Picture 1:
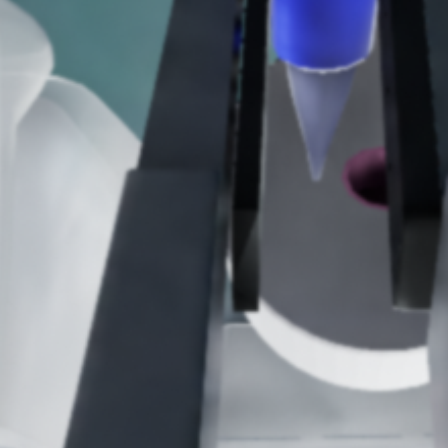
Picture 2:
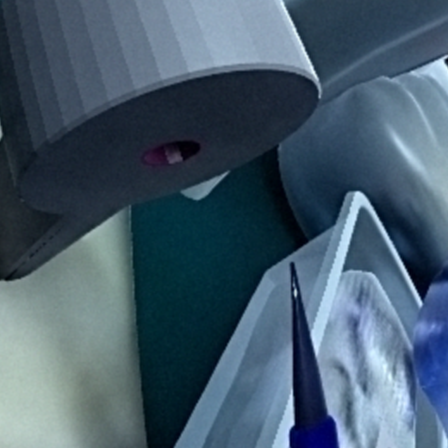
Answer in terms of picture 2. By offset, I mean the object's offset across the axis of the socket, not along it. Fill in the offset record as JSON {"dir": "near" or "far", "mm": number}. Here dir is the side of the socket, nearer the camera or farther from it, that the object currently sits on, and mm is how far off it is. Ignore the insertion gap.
{"dir": "far", "mm": 4}
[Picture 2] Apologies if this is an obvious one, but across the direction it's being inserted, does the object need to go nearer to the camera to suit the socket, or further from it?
nearer
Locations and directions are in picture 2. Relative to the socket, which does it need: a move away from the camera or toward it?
toward
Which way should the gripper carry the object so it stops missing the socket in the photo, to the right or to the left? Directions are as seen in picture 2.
It should carry it to the left.
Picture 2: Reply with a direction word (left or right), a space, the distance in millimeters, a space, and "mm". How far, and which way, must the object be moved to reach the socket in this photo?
left 11 mm
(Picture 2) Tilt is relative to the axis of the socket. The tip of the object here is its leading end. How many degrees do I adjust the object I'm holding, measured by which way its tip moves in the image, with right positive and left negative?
-13.3°
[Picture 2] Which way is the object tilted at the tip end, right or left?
Right
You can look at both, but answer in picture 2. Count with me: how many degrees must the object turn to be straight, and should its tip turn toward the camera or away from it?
6.1 degrees, away from the camera.
